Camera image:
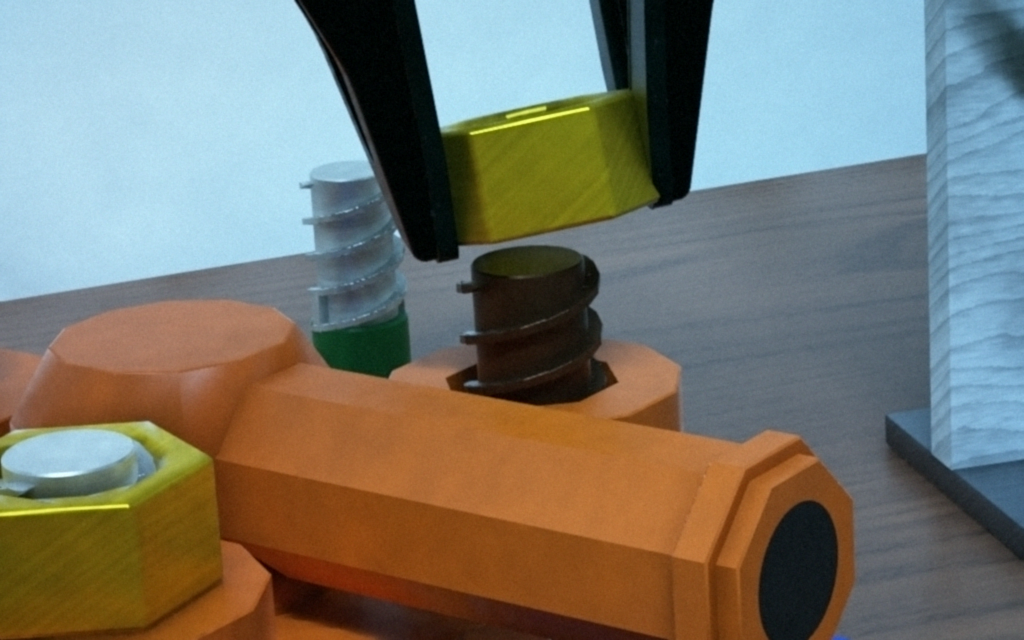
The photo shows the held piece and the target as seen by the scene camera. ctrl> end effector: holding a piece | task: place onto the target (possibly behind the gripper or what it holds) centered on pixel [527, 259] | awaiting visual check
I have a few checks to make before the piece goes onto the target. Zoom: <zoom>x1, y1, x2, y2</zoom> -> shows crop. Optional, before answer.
<zoom>400, 0, 730, 330</zoom>
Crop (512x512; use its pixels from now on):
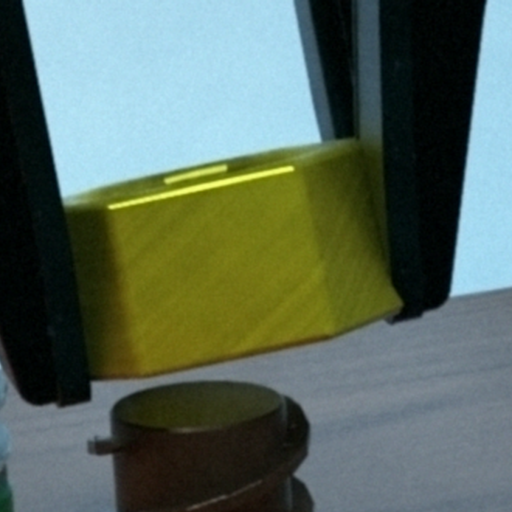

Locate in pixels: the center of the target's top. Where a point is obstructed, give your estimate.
(197, 403)

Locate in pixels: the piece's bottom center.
(233, 346)

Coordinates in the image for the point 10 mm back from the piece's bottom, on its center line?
(210, 238)

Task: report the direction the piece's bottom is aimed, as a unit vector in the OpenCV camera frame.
[0.21, 0.97, 0.12]

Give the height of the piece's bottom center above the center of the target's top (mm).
4.7

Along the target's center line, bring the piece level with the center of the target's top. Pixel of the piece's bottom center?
(235, 396)

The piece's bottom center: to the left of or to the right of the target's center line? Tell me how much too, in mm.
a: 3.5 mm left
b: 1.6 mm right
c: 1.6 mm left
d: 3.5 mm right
d

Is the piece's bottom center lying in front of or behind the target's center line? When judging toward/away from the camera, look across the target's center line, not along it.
behind

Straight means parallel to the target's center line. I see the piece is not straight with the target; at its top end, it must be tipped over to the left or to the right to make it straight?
It must be tipped to the right.

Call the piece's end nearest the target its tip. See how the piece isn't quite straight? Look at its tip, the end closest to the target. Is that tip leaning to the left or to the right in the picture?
Right

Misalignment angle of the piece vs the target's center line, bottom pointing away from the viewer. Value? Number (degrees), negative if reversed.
-10

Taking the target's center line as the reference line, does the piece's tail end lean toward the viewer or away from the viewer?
away
